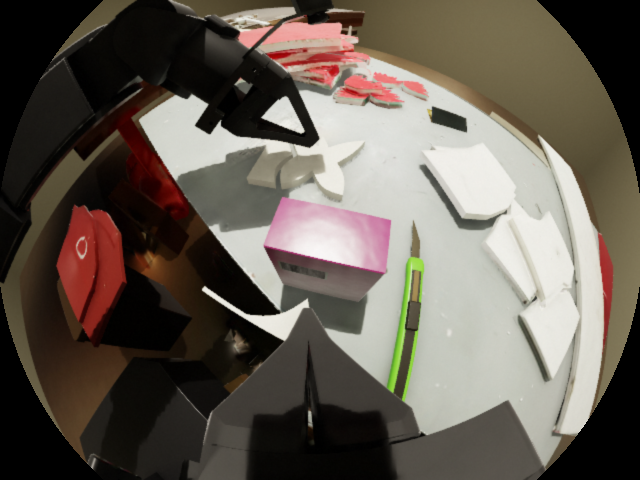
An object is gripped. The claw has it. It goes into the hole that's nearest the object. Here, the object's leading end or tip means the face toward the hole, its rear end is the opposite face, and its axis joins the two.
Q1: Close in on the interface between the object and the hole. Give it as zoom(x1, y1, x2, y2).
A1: zoom(240, 220, 380, 360)
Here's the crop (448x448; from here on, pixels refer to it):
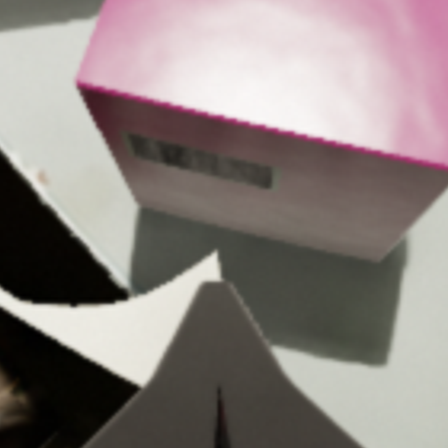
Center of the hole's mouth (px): [200, 162]
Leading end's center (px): [217, 257]
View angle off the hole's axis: 73°
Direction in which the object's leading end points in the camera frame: [0.43, -0.77, 0.46]
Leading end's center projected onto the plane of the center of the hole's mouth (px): [238, 176]
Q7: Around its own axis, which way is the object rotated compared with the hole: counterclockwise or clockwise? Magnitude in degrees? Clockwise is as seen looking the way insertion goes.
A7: Clockwise, 2°
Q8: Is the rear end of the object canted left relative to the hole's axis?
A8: Yes
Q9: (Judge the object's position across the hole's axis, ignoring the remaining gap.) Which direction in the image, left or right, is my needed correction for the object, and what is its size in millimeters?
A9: Left, 7 mm
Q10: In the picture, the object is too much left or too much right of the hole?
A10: Too much right
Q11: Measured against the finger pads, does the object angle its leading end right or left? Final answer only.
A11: Right
